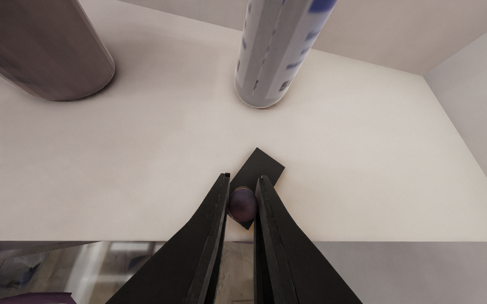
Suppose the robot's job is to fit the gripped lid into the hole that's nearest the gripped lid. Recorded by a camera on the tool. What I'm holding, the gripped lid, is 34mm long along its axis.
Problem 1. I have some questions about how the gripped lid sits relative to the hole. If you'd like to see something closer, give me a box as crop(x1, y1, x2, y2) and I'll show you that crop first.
crop(190, 140, 290, 240)
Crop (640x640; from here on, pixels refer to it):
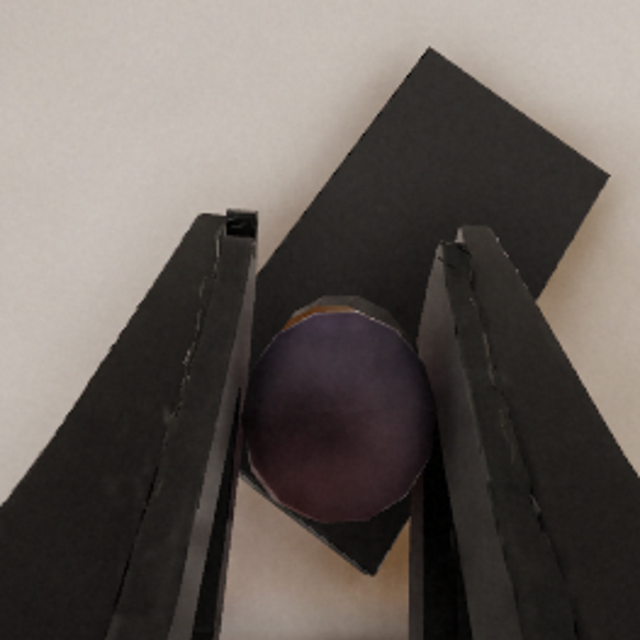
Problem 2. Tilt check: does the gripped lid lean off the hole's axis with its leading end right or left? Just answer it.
Right
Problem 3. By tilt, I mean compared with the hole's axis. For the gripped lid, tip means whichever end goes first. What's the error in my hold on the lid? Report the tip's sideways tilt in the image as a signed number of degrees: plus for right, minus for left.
8°
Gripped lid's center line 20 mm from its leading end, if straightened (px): [364, 411]
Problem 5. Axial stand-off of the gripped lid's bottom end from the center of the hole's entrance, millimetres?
Can't tell exactly when looking along the axis: probably 2 to 14 mm. A look from the side would help.
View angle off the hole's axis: 14°
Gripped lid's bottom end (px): [322, 430]
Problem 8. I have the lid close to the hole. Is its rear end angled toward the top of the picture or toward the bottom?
Bottom
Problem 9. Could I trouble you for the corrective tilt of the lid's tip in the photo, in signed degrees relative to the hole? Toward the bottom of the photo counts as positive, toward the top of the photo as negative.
+2°
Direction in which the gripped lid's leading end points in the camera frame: [-0.06, 0.37, 0.93]
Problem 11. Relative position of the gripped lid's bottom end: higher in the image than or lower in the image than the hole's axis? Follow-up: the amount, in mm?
6.5 mm lower
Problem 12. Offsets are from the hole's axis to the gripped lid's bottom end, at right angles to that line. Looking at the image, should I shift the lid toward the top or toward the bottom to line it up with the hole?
Shift it toward the top of the image.
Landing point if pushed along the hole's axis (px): [310, 435]
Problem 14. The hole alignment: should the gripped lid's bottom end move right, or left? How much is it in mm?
3.9 mm right
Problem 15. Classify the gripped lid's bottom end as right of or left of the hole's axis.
Left
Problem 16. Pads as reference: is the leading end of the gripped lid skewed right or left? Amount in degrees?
1° left
